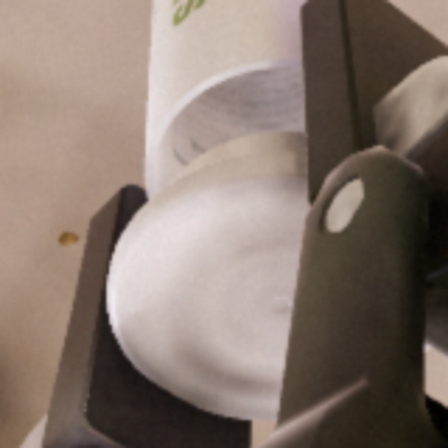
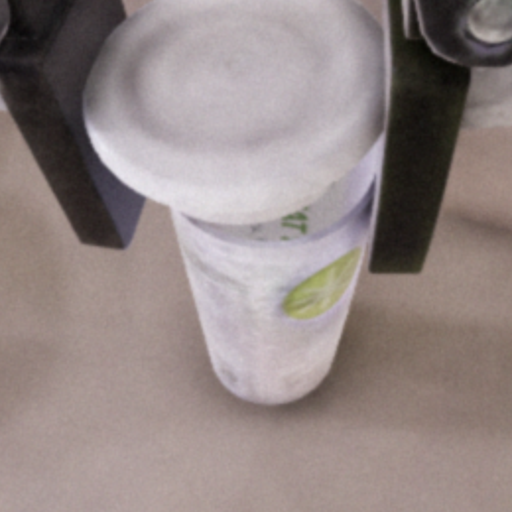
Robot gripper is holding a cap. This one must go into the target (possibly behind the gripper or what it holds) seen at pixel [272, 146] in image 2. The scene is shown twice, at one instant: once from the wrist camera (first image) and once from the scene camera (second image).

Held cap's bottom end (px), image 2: (246, 128)
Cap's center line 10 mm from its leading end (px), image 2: (236, 68)
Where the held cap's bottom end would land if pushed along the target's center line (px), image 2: (248, 158)
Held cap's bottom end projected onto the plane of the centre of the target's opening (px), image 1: (276, 195)
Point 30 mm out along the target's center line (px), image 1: (301, 374)
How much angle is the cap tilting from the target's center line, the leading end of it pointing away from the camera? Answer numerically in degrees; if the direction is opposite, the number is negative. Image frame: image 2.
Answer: -3
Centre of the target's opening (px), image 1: (277, 170)
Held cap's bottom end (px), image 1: (280, 232)
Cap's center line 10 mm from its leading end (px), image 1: (280, 299)
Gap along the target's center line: 0.64 cm
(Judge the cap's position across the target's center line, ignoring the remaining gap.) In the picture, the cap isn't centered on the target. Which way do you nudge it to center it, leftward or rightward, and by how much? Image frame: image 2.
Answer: Rightward, 3.1 mm
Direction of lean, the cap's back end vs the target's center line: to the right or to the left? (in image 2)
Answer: Left
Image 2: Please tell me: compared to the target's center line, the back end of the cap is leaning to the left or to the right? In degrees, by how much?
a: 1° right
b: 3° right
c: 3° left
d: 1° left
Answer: c
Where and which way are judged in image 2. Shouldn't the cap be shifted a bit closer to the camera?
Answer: No
